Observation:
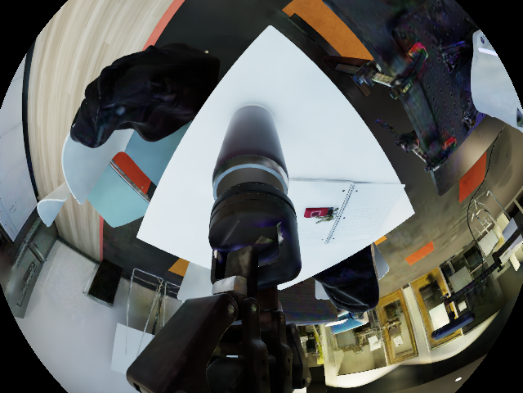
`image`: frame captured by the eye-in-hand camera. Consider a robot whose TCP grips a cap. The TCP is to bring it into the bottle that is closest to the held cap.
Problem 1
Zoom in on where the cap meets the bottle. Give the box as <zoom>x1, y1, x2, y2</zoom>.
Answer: <zoom>180, 140, 320, 280</zoom>
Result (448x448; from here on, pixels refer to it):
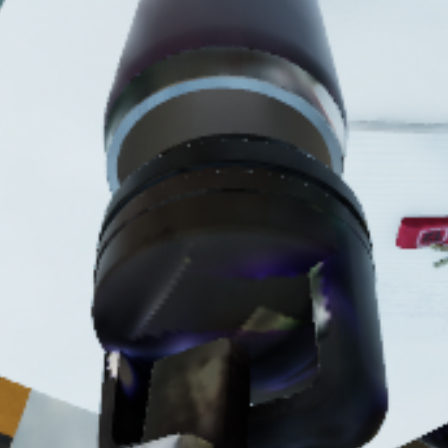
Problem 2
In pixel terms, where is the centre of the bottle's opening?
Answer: [224, 178]
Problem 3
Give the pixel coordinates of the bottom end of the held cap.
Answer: [234, 230]
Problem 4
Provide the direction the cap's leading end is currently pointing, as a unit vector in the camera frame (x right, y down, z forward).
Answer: [-0.03, -0.62, 0.78]
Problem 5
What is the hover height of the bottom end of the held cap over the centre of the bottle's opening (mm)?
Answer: 22.6 mm
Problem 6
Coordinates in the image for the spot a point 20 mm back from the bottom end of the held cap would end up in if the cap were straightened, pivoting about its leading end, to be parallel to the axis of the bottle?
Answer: [235, 284]
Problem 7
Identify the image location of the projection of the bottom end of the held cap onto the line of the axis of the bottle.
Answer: [223, 229]
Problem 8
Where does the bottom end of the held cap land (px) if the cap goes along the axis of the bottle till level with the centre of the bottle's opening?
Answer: [234, 179]
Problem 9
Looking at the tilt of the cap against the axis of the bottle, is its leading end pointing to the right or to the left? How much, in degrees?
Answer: right, 0.2°
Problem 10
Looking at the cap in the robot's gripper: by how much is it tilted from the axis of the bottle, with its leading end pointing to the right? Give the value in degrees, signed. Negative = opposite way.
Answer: 0.2
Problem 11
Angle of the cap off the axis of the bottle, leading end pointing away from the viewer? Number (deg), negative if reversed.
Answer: 3.1
